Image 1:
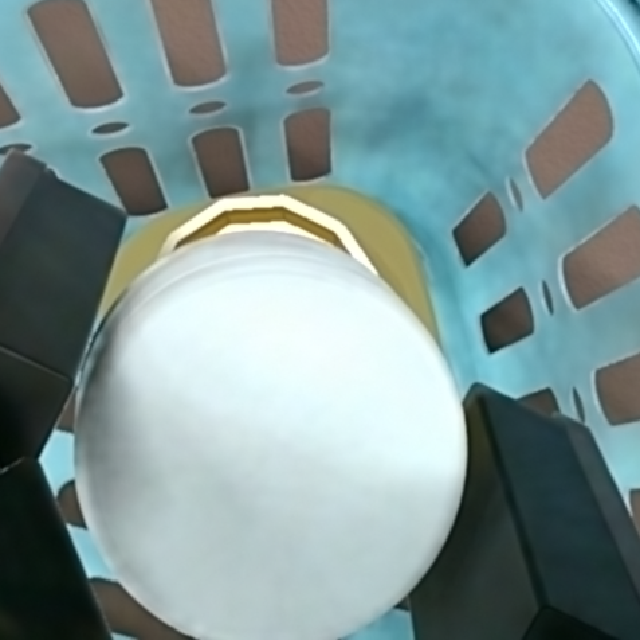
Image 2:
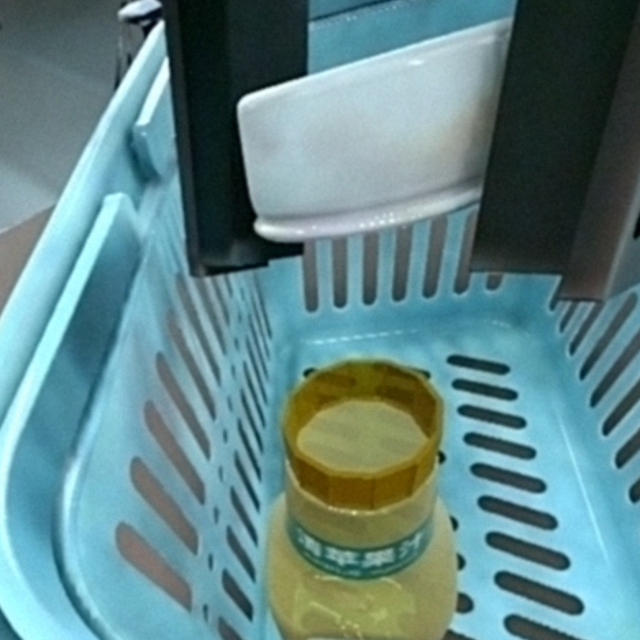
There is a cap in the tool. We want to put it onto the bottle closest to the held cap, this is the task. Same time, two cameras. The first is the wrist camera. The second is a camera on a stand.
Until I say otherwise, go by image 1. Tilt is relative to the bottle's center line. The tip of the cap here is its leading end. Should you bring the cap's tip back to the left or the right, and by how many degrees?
The right, 6°
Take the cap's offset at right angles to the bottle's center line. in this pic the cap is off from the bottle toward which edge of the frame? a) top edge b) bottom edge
b
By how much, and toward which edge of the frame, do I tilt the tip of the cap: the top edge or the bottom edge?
16° toward the bottom edge
